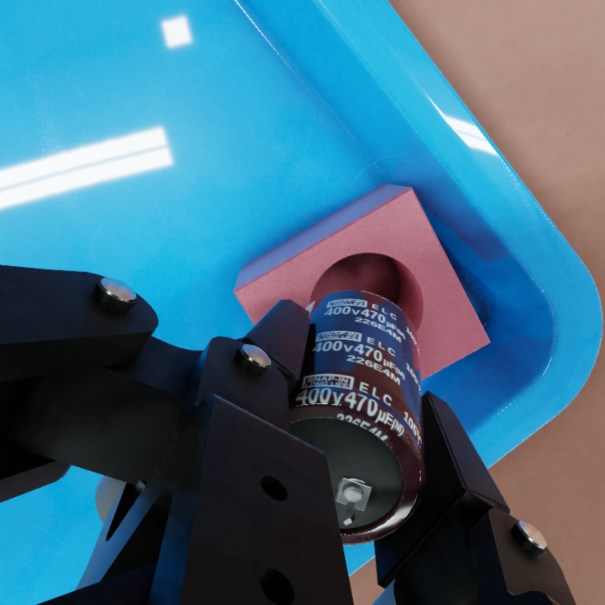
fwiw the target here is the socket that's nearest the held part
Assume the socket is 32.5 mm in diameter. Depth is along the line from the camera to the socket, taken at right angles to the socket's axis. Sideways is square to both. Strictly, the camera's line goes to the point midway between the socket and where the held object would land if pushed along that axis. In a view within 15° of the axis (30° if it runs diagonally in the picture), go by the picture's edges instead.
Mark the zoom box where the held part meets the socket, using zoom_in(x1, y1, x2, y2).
zoom_in(230, 190, 560, 520)
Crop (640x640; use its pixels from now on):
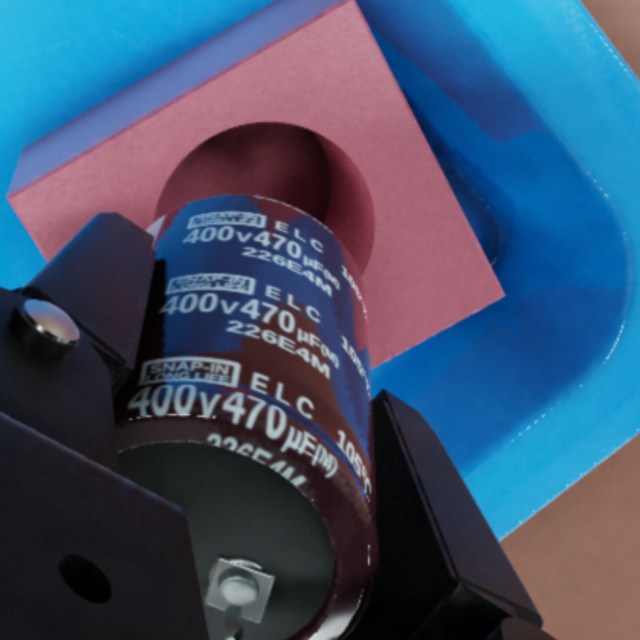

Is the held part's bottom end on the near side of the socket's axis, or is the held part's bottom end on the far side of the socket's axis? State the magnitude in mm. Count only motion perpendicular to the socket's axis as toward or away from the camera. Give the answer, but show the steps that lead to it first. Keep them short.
Leading end at (240, 305), socket at (264, 232)
Gap along the axis ≈ 19.5 mm
Pushed straight in, it lands at (221, 262)
Its miss has a component of 5.3 px to the far side
Scale that way ≈ 6.55 px/mm
Offset = 5.3 / 6.55 = 0.8 mm
Final answer: Far side, 0.8 mm

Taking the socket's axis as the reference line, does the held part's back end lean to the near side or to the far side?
Far side

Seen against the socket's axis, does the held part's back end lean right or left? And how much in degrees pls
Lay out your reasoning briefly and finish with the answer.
Leading end at (240, 305)
30 mm back along its center line: (213, 446)
If it were straight, that would be at (284, 404)
The difference has a component of 83.7 px left
At about 9.97 px/mm, that's 83.7 / 9.97 = 8.4 mm
Its back end leans asin(8.4 / 30) = 16° that way, so its leading end points right
Final answer: Left, 16°

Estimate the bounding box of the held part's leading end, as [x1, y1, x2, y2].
[120, 191, 367, 410]

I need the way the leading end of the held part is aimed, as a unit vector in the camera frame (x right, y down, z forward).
[0.18, -0.40, 0.90]
